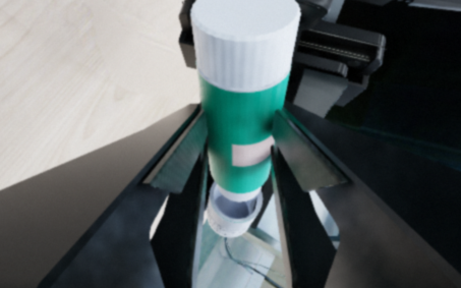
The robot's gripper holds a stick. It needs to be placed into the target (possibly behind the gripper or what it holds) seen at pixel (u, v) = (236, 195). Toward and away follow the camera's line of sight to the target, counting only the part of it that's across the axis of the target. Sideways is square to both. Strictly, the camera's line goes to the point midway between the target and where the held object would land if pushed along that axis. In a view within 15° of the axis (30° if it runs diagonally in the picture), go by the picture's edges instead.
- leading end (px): (239, 180)
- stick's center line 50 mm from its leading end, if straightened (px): (263, 112)
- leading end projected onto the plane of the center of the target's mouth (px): (236, 188)

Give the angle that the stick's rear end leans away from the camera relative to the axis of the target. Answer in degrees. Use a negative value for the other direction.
2
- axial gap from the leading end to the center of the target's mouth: 10.6 mm

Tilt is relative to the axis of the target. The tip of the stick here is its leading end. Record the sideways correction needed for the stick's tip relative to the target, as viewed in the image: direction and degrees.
Left, 8°
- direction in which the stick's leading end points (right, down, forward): [0.03, 0.63, 0.78]

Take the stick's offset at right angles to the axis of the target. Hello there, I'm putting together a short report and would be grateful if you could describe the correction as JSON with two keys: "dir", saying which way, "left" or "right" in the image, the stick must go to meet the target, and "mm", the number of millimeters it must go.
{"dir": "right", "mm": 1.2}

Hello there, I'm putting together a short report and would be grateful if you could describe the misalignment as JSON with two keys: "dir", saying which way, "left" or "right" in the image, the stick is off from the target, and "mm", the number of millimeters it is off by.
{"dir": "left", "mm": 1.2}

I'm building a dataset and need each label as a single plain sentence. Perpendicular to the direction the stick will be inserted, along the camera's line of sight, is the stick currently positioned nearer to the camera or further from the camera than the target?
It is positioned further from the camera.

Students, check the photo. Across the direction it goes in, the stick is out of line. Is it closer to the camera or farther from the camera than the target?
Farther
